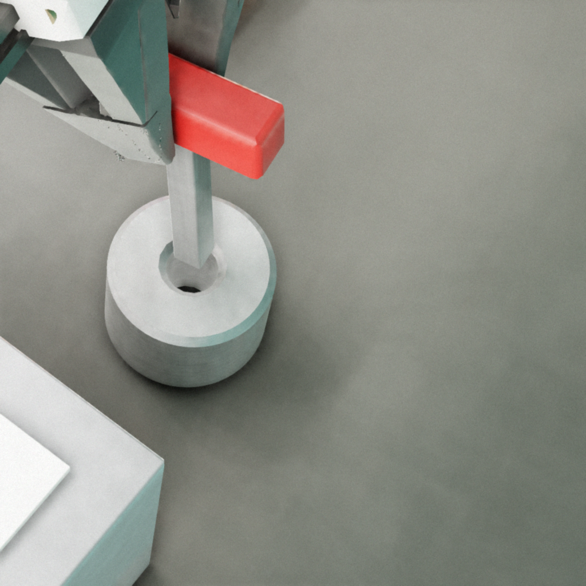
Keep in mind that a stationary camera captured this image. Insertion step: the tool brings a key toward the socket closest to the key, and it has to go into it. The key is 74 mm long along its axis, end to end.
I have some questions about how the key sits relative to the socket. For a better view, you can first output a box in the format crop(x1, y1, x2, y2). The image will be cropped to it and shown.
crop(100, 150, 270, 320)
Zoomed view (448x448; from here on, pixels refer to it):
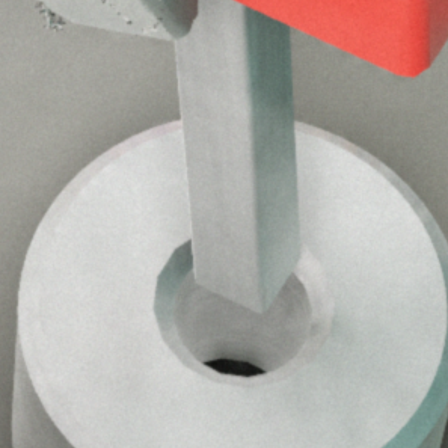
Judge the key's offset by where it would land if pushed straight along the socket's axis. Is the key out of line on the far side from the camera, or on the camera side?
On the far side from the camera, 1.6 mm.
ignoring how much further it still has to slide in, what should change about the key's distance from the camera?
make it closer
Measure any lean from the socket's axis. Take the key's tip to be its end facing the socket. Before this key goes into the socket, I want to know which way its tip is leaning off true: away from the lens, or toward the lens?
Toward the lens
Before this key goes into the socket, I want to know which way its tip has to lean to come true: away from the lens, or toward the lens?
Away from the lens
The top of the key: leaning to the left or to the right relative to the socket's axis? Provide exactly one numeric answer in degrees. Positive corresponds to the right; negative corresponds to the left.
-6
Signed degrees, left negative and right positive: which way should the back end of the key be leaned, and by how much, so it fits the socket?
+6°
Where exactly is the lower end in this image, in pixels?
[248, 270]
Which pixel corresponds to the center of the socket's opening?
[244, 304]
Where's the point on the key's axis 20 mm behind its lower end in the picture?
[240, 161]
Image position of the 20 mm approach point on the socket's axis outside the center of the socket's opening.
[257, 215]
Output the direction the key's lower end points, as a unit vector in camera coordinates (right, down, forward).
[-0.01, 0.49, 0.87]
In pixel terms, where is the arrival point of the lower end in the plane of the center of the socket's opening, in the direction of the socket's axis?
[245, 290]
